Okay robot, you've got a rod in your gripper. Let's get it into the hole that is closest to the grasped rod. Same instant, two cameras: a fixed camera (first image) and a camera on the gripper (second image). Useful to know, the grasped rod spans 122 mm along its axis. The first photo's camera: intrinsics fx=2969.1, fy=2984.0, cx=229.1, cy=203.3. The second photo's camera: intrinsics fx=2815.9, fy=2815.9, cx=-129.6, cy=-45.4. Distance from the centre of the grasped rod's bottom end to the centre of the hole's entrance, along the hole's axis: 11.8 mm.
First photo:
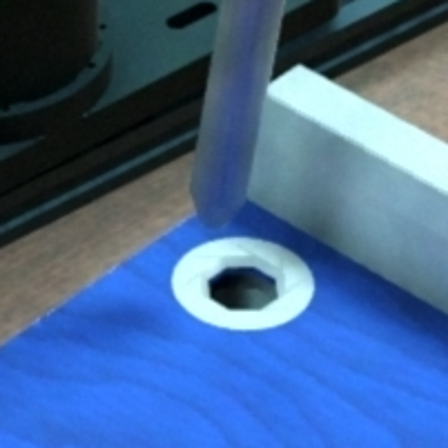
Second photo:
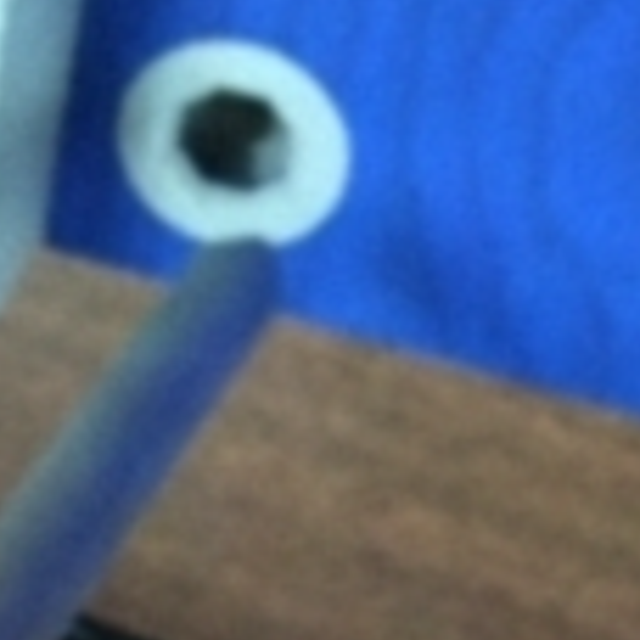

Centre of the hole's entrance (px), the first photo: (243, 283)
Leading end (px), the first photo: (213, 223)
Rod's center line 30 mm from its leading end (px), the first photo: (250, 19)
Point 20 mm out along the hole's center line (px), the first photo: (249, 157)
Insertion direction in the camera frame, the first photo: [-0.04, 0.78, 0.62]
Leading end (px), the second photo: (258, 253)
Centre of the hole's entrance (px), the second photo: (231, 146)
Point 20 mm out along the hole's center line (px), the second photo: (171, 276)
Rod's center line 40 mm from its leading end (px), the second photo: (63, 527)
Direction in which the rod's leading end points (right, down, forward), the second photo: [0.42, -0.33, 0.85]
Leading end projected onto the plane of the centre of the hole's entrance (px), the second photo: (289, 177)
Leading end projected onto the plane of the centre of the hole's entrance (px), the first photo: (209, 296)
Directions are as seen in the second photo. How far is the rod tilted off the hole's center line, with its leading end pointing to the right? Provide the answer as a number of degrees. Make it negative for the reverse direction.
6.7
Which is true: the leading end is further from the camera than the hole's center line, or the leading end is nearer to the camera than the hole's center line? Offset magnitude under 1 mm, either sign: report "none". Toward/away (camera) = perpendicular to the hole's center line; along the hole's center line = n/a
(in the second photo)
none
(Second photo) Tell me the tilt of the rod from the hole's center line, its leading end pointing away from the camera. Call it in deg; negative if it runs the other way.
1.9
